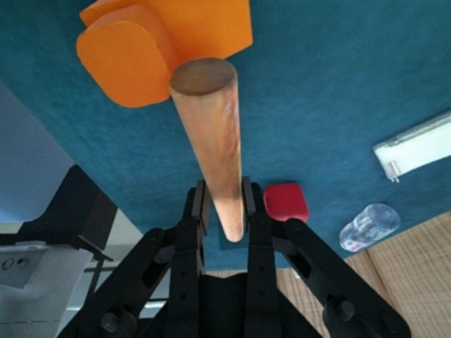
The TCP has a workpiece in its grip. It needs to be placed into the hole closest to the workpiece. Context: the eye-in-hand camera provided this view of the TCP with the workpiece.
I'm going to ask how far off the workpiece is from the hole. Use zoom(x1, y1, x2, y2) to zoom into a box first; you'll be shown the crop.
zoom(190, 190, 290, 290)
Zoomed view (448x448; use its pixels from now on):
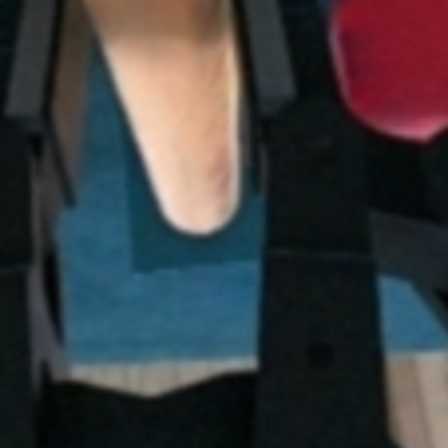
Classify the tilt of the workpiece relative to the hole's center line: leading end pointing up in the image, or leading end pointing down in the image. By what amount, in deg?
Down, 9.5°
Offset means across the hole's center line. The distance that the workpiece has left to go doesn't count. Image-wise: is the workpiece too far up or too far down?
Too far down
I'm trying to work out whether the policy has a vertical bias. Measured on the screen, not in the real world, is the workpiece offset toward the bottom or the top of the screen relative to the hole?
Bottom
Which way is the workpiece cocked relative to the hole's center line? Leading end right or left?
Right
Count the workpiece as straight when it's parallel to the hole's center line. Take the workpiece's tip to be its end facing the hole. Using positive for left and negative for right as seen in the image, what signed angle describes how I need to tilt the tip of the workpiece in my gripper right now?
1.5°
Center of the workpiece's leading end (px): (198, 191)
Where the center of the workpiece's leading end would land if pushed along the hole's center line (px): (199, 194)
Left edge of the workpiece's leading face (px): (158, 191)
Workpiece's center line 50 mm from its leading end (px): (189, 146)
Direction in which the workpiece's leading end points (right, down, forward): [0.09, 0.52, 0.85]
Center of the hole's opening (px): (196, 185)
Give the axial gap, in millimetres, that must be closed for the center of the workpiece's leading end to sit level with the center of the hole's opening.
Can't tell exactly when looking along the axis: about 0 to 26 mm. A look from the side would settle it.
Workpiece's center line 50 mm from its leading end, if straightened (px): (194, 178)
